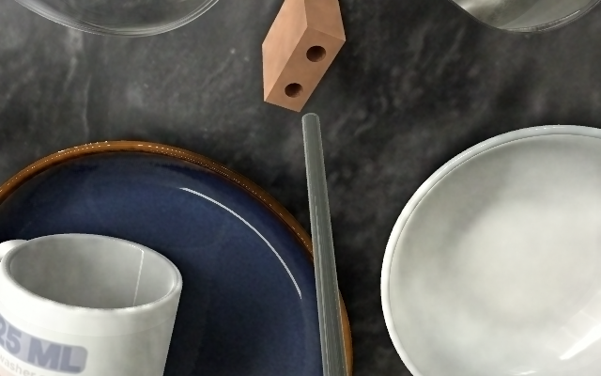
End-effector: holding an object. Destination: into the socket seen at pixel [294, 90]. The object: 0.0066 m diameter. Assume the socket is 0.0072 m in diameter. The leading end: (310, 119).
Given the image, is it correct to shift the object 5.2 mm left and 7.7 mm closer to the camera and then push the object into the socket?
Yes. It's already straight, so go ahead.
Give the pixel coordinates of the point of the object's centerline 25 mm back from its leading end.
(315, 168)
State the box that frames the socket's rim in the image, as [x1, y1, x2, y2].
[284, 83, 303, 97]
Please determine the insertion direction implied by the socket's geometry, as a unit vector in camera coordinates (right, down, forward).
[-0.07, -0.77, 0.63]
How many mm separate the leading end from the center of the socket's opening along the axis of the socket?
8.6 mm
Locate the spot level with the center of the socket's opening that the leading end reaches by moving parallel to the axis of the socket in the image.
(308, 103)
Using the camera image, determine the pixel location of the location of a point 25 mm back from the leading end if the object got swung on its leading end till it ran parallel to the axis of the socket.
(315, 167)
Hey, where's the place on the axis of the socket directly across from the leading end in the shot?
(295, 105)
